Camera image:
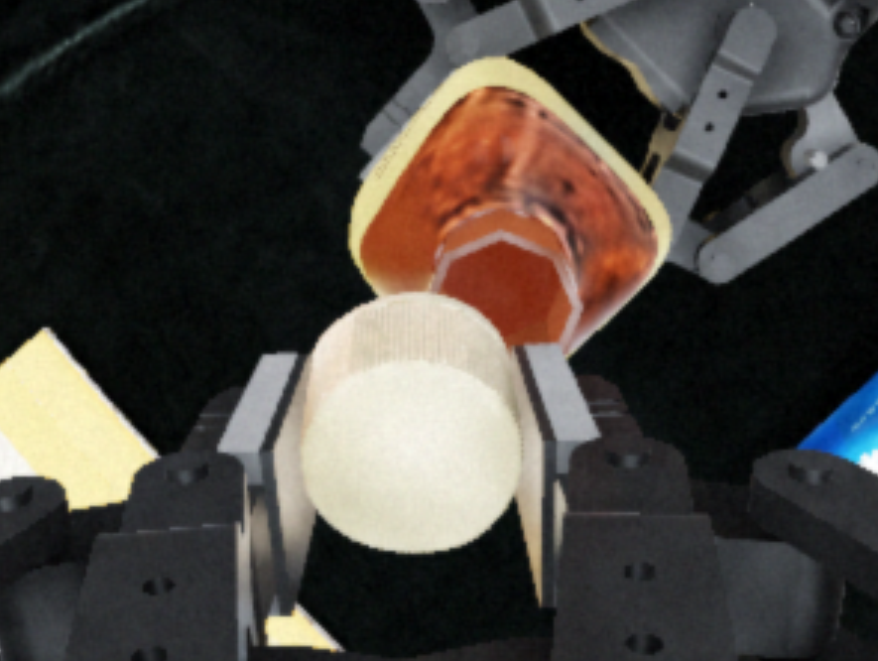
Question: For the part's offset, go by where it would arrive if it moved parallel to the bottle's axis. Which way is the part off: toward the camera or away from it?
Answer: Away from the camera, 13.0 mm.
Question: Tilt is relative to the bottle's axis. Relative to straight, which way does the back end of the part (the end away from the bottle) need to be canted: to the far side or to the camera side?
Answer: Camera side
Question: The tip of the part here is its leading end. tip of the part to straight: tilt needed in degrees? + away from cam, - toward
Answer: +4.1°
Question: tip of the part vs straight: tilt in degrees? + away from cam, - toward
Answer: -4.1°
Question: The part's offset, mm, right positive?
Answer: -11.9 mm
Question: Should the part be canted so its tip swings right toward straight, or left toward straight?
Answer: Right
